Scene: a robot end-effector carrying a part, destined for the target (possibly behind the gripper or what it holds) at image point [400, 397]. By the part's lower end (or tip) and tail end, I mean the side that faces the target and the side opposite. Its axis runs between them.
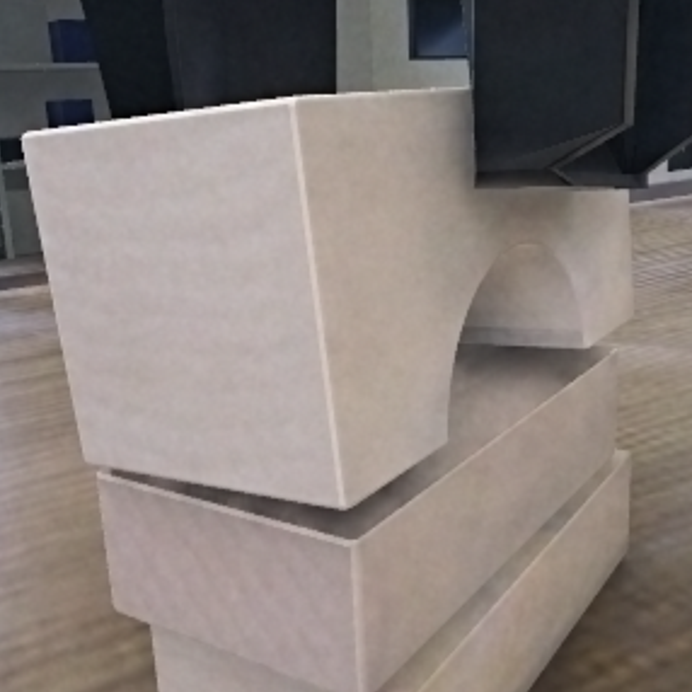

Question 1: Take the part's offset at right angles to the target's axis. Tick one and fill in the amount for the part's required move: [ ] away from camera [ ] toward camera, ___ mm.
Away from camera, 1.5 mm
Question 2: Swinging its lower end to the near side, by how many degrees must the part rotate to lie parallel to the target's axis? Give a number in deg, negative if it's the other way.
-2
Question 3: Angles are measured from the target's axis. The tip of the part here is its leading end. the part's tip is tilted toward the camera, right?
yes
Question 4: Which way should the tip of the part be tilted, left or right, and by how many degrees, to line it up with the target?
Left, 4 degrees
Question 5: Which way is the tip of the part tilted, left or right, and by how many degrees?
Right, 4 degrees
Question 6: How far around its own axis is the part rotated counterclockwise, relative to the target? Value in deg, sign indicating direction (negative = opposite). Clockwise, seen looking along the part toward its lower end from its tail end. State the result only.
-1
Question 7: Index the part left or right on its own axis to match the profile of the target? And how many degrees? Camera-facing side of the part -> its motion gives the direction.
1° right
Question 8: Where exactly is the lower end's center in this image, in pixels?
[405, 380]
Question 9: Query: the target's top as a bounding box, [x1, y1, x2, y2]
[87, 322, 624, 543]
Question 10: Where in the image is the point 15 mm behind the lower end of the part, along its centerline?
[391, 240]
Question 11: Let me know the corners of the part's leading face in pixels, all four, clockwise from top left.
[82, 466], [434, 312], [635, 318], [346, 514]
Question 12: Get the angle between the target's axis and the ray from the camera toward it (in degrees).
71
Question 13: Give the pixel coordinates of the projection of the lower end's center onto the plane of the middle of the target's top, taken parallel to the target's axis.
[406, 402]
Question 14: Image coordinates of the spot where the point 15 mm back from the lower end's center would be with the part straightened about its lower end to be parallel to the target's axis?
[401, 240]
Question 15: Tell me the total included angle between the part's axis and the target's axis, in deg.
4
